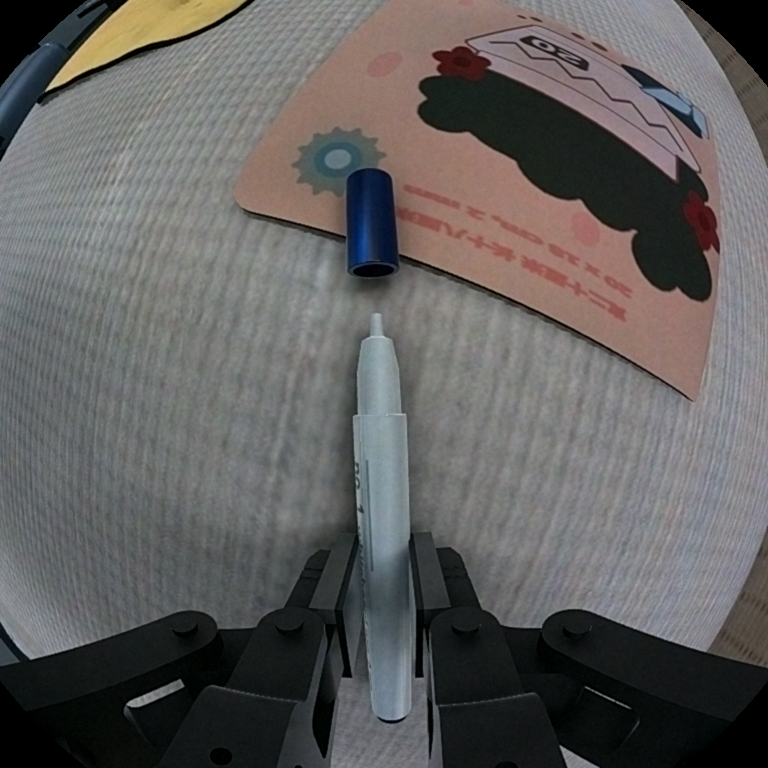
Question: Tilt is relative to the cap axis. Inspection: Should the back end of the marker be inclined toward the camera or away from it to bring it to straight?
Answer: The back end should be inclined 5° away from the camera.
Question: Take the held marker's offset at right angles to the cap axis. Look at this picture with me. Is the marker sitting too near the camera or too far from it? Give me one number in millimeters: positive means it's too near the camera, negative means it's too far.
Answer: +2.3 mm
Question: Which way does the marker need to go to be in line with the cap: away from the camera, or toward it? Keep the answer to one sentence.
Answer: It needs to go away from the camera.
